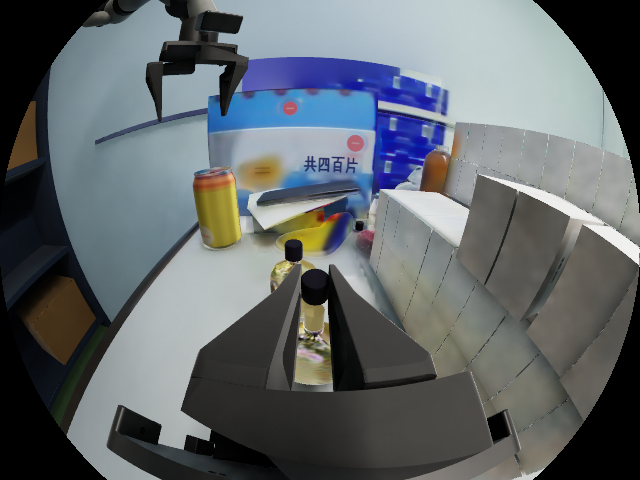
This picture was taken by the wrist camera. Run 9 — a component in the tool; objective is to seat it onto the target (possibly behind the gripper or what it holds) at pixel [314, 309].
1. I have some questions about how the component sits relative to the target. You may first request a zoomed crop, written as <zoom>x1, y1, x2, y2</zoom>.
<zoom>250, 250, 350, 350</zoom>
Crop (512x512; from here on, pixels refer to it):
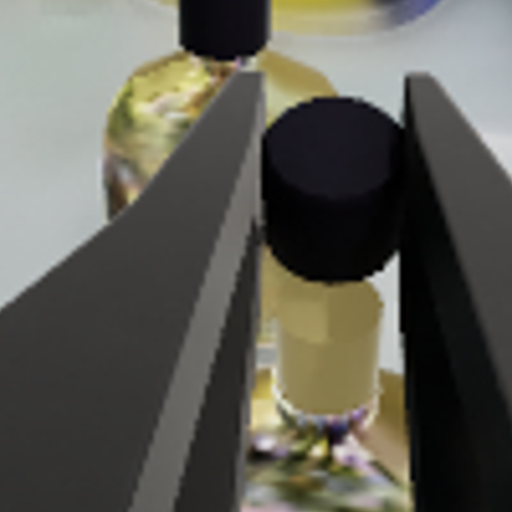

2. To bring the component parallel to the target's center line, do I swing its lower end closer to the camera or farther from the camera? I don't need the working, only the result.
Closer

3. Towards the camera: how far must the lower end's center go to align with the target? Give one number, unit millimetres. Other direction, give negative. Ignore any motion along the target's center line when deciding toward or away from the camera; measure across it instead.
6.2

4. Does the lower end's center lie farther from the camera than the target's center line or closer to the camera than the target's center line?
Farther

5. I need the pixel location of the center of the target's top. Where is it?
[328, 304]

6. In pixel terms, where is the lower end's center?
[333, 228]

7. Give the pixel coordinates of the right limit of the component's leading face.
[404, 230]

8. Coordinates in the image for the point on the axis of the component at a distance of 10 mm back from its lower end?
[334, 170]

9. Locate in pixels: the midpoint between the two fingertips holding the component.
[333, 115]

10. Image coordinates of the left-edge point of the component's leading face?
[261, 226]

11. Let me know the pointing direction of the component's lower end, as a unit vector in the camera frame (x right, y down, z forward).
[-0.03, 0.77, 0.64]

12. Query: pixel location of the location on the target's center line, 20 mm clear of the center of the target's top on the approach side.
[331, 156]

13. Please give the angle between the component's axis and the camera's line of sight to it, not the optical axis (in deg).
36 degrees

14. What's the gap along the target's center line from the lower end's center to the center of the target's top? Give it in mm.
5.3 mm

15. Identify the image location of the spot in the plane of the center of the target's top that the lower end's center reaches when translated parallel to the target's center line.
[332, 264]

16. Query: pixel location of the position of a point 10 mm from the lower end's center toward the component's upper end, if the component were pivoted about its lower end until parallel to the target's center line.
[334, 155]
